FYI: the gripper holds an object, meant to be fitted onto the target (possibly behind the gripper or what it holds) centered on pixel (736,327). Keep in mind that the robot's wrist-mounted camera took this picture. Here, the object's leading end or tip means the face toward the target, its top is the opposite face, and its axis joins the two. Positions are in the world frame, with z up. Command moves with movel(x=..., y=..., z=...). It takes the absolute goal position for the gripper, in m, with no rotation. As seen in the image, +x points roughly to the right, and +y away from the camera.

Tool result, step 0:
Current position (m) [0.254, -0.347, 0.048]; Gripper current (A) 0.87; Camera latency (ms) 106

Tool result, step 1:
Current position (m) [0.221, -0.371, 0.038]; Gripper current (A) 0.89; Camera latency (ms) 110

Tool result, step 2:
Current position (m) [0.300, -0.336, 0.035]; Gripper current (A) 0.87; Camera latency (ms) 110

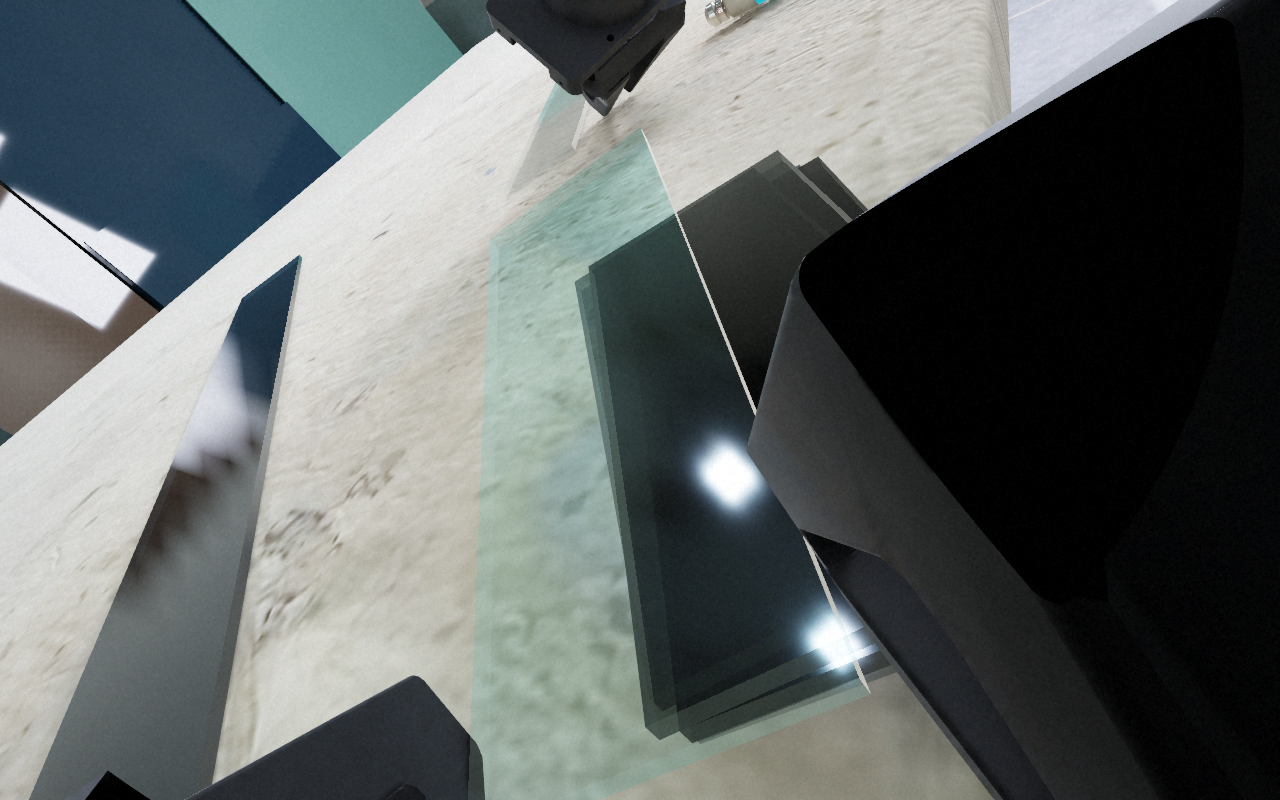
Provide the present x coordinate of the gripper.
0.300 m
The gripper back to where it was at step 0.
movel(x=0.254, y=-0.347, z=0.048)
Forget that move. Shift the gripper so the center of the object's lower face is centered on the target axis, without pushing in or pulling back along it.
movel(x=0.325, y=-0.330, z=0.035)
